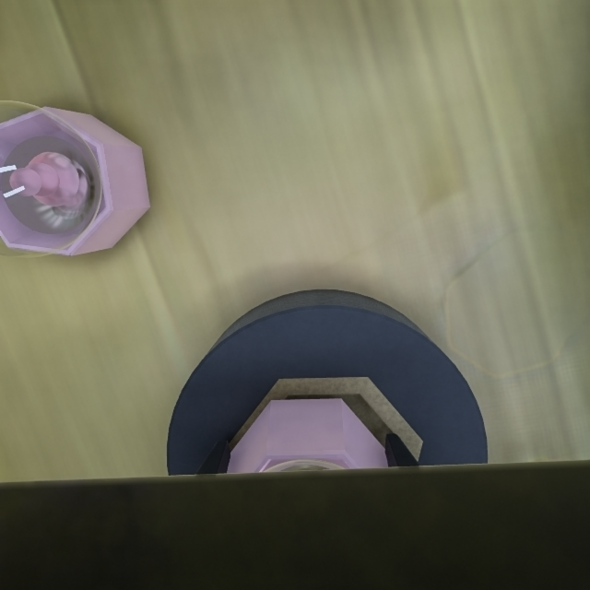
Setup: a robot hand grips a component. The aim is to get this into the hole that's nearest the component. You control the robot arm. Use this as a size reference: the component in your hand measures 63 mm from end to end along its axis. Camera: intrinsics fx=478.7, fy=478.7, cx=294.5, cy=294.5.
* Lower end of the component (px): [308, 466]
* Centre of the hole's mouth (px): [325, 463]
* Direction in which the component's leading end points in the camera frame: [0.02, -0.14, 0.99]
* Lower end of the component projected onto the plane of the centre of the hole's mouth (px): [308, 464]
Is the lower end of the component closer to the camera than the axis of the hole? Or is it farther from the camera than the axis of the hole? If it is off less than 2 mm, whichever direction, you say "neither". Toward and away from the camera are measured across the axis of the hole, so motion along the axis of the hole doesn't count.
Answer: neither
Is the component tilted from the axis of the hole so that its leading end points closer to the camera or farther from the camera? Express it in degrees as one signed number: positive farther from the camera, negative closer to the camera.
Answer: 1
